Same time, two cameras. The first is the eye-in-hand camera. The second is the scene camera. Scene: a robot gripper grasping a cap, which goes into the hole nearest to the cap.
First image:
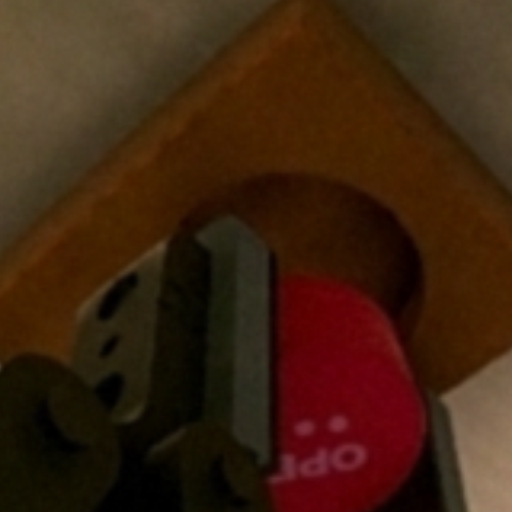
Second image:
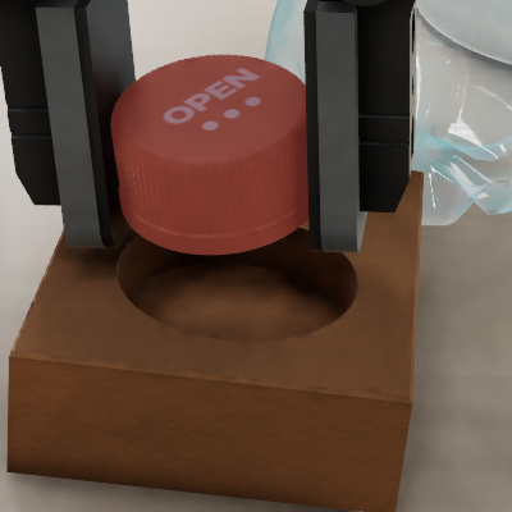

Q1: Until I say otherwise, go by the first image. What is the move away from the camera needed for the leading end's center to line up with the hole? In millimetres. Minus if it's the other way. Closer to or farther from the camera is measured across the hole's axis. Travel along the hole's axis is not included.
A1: -5

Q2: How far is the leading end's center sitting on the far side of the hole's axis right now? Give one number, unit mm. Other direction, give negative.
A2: 5

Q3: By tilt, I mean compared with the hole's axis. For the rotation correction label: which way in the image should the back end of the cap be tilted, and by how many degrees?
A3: Left, 13°

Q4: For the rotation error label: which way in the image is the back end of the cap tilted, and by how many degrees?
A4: Right, 13°

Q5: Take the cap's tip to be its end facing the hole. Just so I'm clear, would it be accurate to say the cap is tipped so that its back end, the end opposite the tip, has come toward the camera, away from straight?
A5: Yes
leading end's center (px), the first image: (286, 375)
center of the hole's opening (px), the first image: (291, 292)
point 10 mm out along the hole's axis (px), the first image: (288, 335)
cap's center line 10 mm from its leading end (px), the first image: (301, 424)
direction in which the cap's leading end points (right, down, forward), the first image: [-0.19, -0.51, 0.84]
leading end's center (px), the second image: (222, 190)
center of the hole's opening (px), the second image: (238, 273)
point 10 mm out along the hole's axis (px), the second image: (244, 214)
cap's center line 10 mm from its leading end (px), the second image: (215, 134)
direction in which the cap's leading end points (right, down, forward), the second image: [-0.01, 0.78, 0.62]
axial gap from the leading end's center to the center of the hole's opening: 11 mm
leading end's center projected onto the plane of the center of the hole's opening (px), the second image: (216, 257)
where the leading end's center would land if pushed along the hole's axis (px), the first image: (290, 325)
